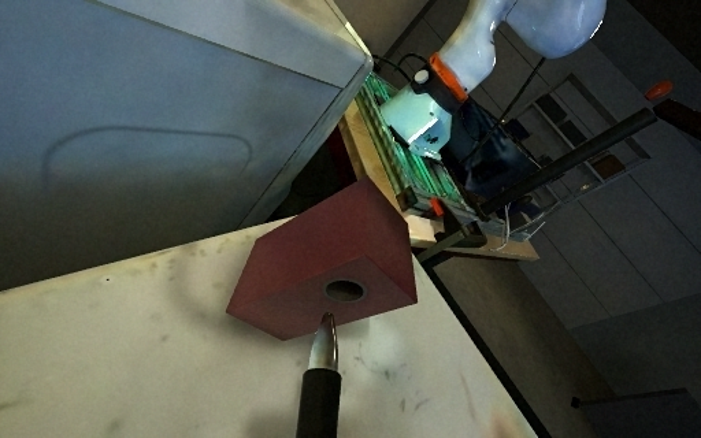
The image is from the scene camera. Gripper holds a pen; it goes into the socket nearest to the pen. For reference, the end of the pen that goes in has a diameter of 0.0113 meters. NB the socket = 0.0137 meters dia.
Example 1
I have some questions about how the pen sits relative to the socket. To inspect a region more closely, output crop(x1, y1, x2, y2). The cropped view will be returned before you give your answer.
crop(220, 198, 460, 438)
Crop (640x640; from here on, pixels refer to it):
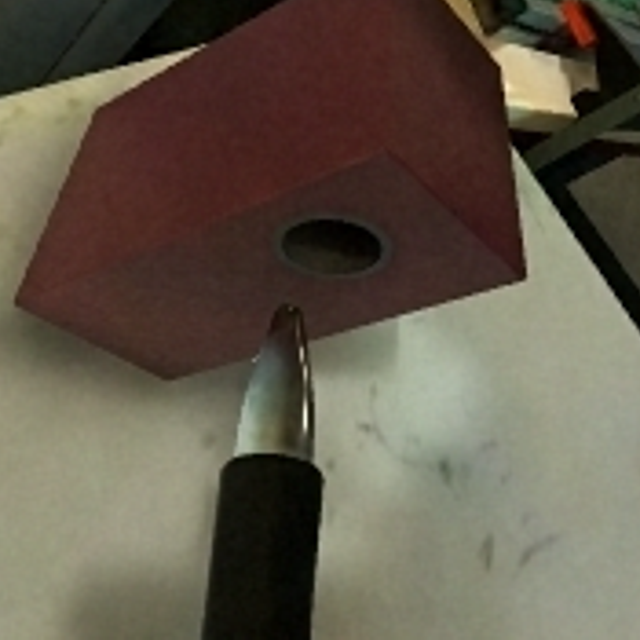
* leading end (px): (289,308)
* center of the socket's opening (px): (331,248)
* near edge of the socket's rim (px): (335,219)
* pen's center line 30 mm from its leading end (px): (261,594)
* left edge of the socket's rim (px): (281,242)
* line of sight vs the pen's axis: 62°
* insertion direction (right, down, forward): [0.07, -0.69, 0.72]
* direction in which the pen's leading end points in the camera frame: [0.03, -0.67, 0.74]
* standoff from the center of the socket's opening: 8.3 mm
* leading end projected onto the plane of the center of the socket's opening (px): (296,251)
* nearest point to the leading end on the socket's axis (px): (326,306)
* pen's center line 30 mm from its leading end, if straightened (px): (251,596)
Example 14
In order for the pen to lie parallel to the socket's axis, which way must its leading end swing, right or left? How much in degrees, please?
right, 2°
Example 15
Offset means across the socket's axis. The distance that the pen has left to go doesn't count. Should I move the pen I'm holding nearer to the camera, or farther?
I should move it nearer.
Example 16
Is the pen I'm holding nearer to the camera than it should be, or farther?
It's farther than it should be.
